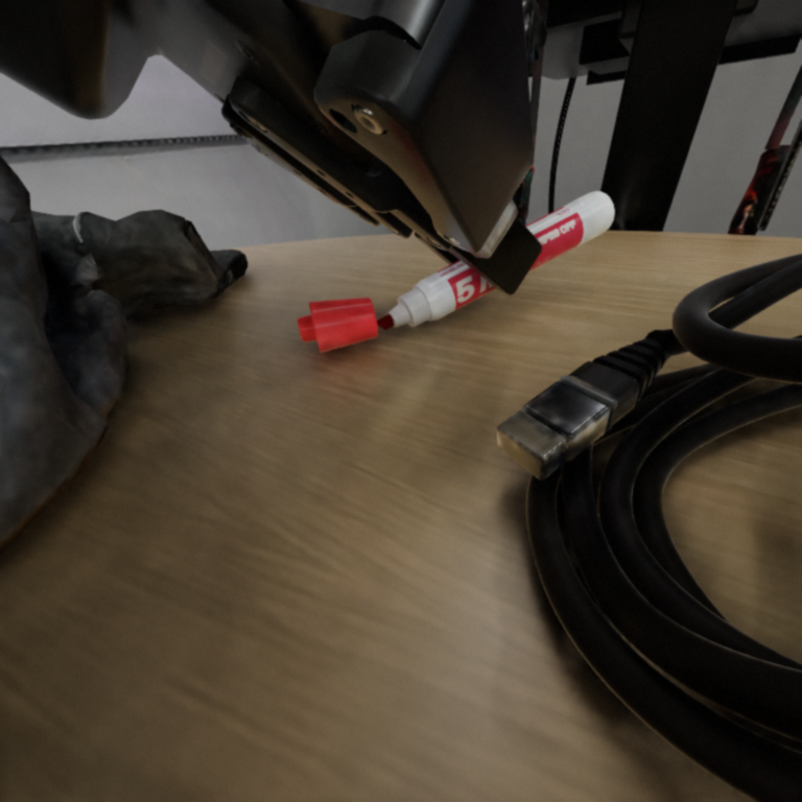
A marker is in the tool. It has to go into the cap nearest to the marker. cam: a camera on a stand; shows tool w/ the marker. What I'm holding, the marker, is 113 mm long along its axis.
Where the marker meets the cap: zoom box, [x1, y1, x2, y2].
[330, 280, 440, 390]
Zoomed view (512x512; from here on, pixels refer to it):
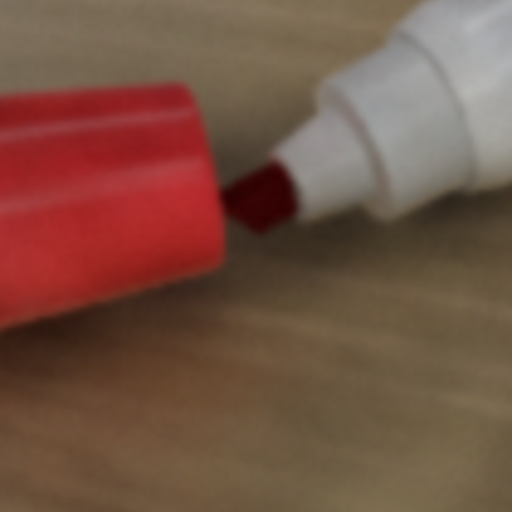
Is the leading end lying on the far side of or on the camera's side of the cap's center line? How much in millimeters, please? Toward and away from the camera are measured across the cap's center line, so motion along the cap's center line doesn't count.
Unclear from this view: somewhere between 6.0 mm to the camera's side and 5.0 mm to the far side. I'd look again from closer, or from another side.
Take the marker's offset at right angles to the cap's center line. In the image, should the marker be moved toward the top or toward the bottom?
Top
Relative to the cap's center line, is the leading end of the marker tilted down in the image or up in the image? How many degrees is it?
16 degrees down
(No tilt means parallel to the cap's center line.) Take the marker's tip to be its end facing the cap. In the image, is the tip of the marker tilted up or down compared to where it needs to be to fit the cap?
down
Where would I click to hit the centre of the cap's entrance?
(200, 176)
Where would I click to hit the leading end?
(219, 214)
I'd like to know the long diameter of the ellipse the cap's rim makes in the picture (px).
171
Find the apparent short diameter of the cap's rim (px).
27
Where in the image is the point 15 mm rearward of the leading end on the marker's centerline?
(372, 134)
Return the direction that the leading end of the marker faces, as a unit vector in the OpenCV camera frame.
[-0.85, 0.49, -0.17]
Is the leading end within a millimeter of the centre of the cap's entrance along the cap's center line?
yes
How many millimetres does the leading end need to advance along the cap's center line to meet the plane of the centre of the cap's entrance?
0.8 mm
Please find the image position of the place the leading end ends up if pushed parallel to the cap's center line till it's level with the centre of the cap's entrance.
(209, 216)
